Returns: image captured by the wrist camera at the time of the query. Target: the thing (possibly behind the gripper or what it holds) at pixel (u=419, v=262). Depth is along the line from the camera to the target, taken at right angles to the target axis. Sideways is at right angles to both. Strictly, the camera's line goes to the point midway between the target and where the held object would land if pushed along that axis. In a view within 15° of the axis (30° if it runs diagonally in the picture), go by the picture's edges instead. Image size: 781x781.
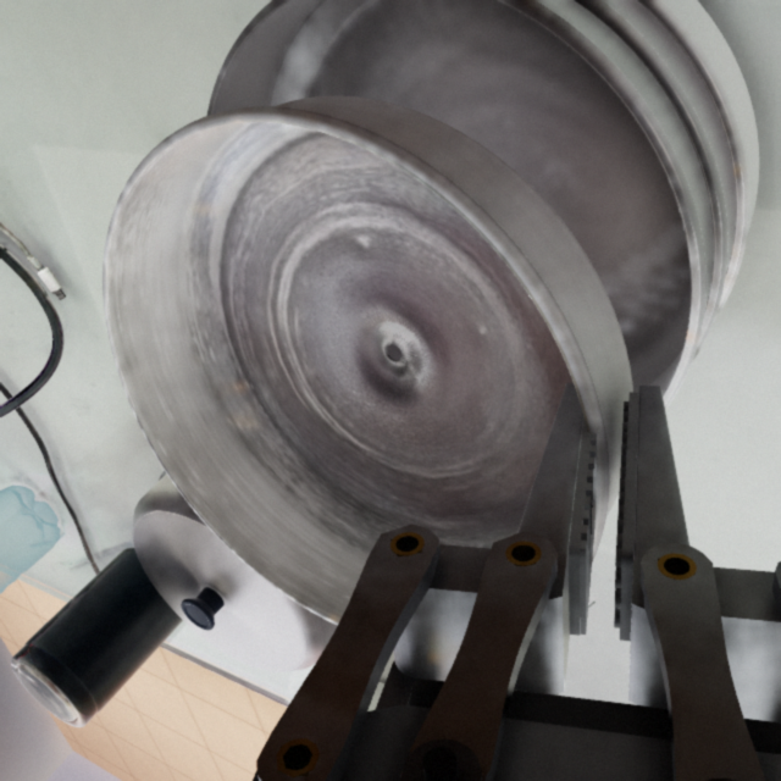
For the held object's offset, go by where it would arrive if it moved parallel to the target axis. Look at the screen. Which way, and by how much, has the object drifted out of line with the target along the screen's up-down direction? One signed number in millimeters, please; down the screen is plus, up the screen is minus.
+13.3 mm
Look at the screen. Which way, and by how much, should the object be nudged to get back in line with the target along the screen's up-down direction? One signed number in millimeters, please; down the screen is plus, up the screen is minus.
-13.3 mm
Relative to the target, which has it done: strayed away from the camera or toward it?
away
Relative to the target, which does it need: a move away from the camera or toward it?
toward
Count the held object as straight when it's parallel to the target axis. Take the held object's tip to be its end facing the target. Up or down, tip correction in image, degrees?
Up 5°
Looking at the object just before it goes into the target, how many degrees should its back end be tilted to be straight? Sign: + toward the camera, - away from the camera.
-4°
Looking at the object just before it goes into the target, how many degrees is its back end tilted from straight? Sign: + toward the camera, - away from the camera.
+4°
